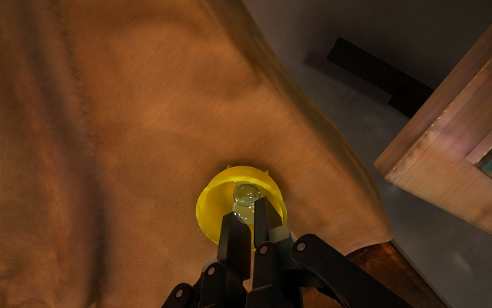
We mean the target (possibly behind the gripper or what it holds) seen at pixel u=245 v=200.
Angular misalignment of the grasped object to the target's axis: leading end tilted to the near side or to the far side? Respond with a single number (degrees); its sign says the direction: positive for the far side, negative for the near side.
-2
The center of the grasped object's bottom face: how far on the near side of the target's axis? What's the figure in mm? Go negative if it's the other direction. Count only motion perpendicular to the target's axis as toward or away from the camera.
9.4
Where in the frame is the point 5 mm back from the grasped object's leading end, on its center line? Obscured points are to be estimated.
(248,212)
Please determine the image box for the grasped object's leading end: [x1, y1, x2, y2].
[233, 195, 264, 219]
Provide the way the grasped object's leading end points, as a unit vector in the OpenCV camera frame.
[0.08, -0.46, 0.88]
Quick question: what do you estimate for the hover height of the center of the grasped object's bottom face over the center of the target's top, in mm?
21.3
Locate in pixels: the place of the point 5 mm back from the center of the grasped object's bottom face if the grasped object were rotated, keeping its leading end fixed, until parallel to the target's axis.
(248,212)
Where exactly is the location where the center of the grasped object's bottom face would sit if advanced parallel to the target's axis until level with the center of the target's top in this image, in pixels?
(251,189)
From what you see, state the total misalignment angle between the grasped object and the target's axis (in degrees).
3
